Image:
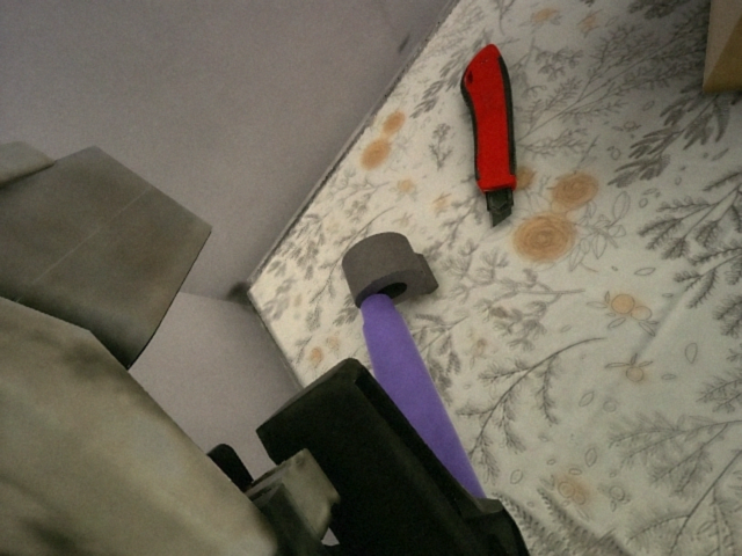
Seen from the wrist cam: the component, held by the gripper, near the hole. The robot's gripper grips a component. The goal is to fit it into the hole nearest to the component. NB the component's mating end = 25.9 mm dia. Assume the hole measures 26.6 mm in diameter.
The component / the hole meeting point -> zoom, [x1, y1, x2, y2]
[280, 250, 460, 430]
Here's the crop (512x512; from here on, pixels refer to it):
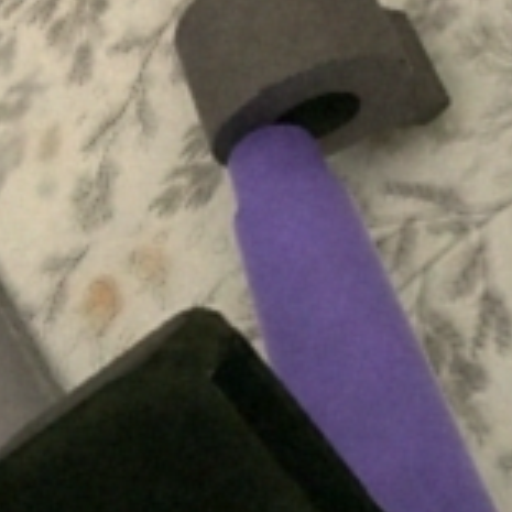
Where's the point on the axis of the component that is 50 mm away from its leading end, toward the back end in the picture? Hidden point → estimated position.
(328, 311)
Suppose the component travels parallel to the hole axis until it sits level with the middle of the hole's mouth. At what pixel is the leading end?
(265, 140)
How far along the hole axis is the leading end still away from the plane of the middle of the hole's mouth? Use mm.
5.0 mm
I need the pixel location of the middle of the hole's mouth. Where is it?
(315, 119)
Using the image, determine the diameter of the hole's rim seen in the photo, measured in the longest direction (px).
99 px
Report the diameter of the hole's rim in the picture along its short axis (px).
40 px
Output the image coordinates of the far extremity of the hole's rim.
(321, 138)
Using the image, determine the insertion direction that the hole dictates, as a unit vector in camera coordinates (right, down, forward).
[-0.32, -0.82, 0.47]
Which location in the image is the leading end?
(272, 156)
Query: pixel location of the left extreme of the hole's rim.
(269, 138)
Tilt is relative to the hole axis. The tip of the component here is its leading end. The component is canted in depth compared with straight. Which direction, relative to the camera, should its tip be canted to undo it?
Toward the camera
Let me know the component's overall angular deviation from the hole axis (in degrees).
20°
